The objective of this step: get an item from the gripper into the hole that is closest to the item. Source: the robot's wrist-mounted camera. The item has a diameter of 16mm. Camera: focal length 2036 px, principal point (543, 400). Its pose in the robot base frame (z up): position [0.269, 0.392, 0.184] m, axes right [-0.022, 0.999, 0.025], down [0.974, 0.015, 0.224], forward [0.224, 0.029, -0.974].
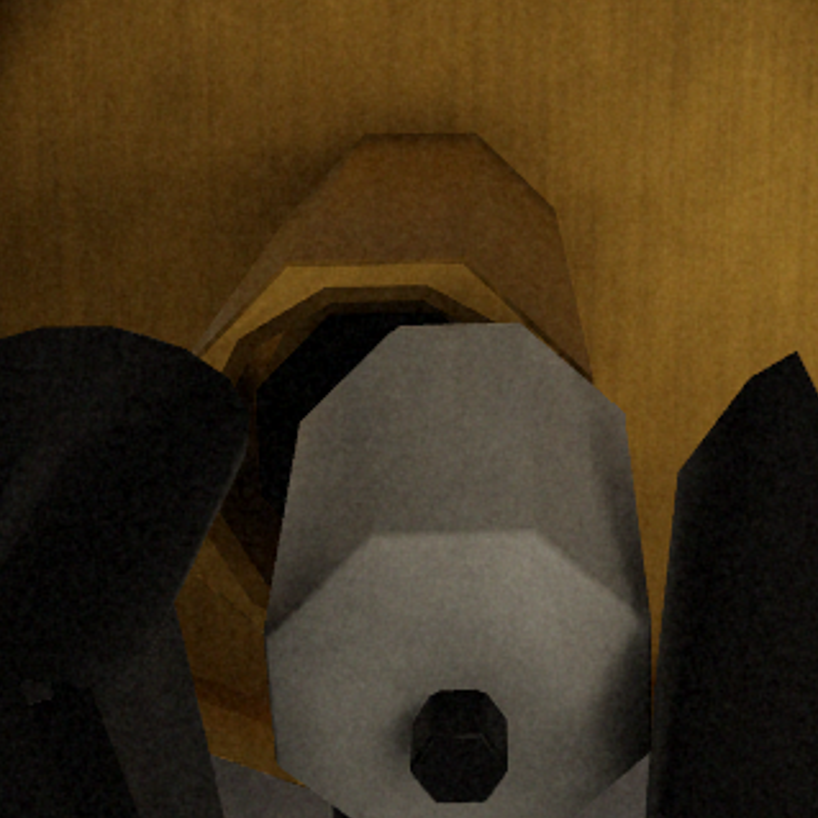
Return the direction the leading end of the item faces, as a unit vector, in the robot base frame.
[-0.24, -0.01, -0.97]
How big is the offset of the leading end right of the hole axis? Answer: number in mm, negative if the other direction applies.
5
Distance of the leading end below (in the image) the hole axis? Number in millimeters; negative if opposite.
-3
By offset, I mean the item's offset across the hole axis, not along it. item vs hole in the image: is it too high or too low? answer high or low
high
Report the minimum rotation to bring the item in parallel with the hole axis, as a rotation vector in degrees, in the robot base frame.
[0, -14, 0]
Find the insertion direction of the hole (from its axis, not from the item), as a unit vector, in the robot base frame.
[0.00, 0.00, -1.00]
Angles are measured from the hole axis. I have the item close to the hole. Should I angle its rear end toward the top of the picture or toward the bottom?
Top
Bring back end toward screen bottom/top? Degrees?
Toward screen top, 14°
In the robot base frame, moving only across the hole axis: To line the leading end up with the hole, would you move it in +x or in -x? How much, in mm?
3 mm +x
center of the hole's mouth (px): (382, 469)
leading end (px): (465, 446)
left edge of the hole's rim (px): (202, 470)
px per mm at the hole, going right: 18.5
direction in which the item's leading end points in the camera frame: [-0.02, -0.46, 0.89]
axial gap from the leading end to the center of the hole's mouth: 5 mm
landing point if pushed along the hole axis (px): (466, 422)
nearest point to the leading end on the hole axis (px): (376, 495)
